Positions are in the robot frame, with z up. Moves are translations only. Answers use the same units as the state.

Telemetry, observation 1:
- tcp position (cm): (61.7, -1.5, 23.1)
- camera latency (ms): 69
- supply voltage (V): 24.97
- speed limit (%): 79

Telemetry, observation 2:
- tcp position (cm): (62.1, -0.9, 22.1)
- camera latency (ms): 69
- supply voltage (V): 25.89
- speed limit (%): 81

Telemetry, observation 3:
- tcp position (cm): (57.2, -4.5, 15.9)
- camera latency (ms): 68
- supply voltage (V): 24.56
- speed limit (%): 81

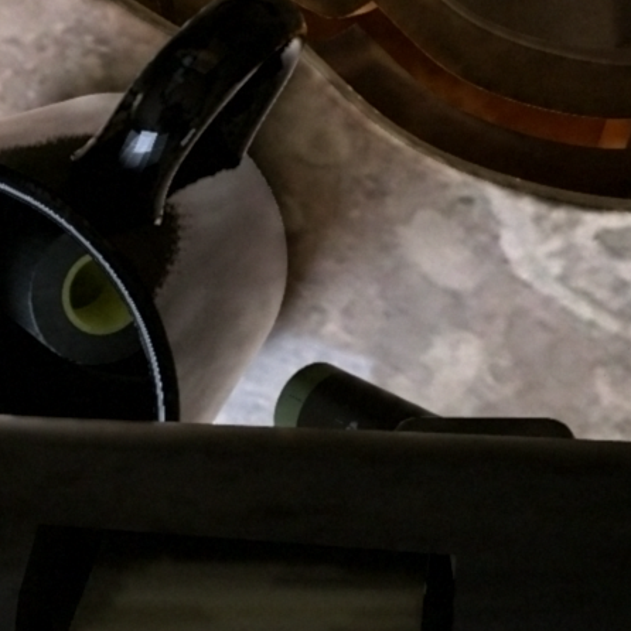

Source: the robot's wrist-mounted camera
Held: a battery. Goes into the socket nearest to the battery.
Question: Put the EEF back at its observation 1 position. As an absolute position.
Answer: (61.7, -1.5, 23.1)

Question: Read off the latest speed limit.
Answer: 81%
